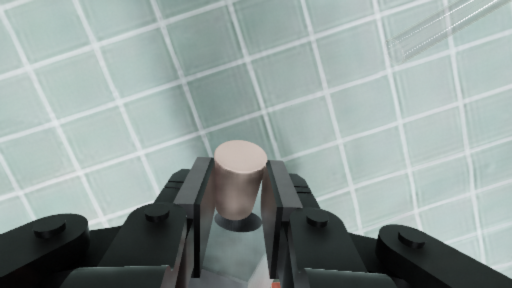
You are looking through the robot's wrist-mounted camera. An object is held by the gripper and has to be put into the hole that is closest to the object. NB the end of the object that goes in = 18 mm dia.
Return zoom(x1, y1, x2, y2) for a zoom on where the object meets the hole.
zoom(140, 110, 300, 270)
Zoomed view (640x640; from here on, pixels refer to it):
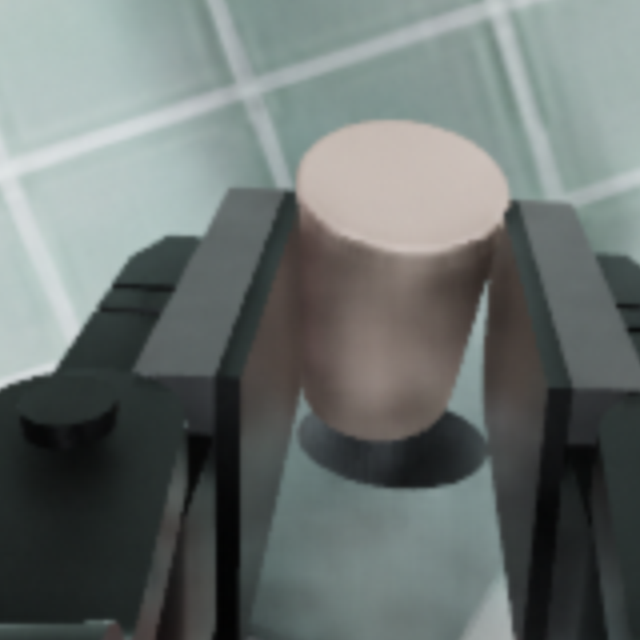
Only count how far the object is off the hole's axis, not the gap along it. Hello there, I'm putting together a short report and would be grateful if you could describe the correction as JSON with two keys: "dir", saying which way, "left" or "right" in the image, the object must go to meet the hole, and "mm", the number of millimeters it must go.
{"dir": "right", "mm": 3}
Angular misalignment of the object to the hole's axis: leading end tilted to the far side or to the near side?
far side
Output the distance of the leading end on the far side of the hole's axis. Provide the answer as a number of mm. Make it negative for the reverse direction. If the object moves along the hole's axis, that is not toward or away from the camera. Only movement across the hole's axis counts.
-7
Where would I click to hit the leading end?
(376, 381)
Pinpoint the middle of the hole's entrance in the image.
(393, 438)
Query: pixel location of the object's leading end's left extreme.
(299, 371)
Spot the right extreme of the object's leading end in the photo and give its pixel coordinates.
(453, 391)
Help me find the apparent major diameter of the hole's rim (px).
191
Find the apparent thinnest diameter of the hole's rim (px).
92
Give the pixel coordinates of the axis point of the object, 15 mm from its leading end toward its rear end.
(391, 276)
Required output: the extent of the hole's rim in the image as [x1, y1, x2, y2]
[297, 395, 488, 489]
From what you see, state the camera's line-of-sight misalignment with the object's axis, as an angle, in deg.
41.5
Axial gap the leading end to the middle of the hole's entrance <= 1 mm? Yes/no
no
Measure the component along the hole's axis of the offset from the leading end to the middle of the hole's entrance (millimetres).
10
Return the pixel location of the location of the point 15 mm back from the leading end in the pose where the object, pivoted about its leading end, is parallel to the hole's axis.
(393, 244)
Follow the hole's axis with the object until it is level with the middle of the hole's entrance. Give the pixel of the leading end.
(366, 467)
